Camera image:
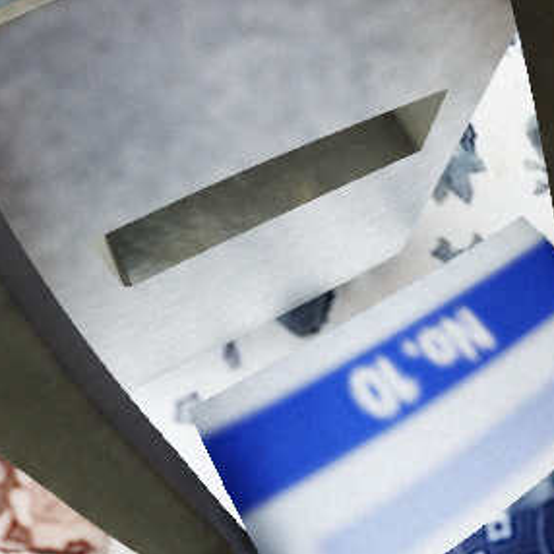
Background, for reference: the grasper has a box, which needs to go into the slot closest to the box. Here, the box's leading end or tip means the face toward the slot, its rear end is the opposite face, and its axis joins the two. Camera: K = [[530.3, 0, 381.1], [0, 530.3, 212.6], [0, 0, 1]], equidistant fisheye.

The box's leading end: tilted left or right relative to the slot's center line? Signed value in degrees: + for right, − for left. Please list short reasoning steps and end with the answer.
Leading end at (369,325)
20 mm back along its center line: (463,453)
If it were straight, that would be at (454,457)
The difference has a component of 9.7 px right
At about 8.28 px/mm, that's 9.7 / 8.28 = 1.2 mm
Its rear end leans asin(1.2 / 20) = 3° that way, so its leading end points left
So: -3

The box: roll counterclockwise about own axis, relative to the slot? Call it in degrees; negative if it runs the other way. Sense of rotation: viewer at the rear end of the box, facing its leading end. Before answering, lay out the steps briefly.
Across its leading end, its midline runs from (200,420) to (511,238)
Matched to the slot, that would run from (198,419) to (510,240)
So it's rolled about 1° counterclockwise
So: 1

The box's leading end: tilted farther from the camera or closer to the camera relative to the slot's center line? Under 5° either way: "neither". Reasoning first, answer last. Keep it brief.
If it were straight, the box would be seen about 82° from end-on
It's seen about 72° from end-on
Its rear end leans 82 - 72 = 10° closer to the camera, so its leading end points farther from the camera
So: Farther

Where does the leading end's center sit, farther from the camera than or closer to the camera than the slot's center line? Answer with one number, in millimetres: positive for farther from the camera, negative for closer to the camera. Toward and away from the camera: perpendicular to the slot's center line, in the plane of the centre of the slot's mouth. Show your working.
Leading end at (369,325), slot at (282,186)
Gap along the axis ≈ 23.9 mm
Pushed straight in, it lands at (281,178)
Its miss has a component of 8.1 px closer to the camera
Scale that way ≈ 3.02 px/mm
Offset = 8.1 / 3.02 = 2.7 mm
So: -2.7

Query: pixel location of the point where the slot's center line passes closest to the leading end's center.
(368,329)
